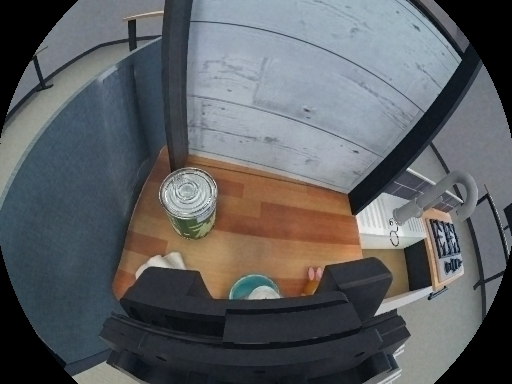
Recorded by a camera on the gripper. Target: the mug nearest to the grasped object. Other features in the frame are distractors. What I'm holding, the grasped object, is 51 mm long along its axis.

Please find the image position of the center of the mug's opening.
(255, 299)
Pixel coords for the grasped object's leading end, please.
(263, 298)
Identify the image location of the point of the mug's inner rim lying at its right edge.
(279, 298)
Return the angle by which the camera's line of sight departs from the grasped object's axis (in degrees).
7°
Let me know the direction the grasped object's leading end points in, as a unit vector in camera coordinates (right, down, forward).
[0.04, 0.46, 0.89]
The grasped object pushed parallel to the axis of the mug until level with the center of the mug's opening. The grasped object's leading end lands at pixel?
(262, 298)
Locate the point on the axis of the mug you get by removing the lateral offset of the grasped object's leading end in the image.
(256, 299)
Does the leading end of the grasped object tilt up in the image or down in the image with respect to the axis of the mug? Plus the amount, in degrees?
Can't tell exactly from this view: somewhere between 20° up and 20° down. A closer look or another angle would help.
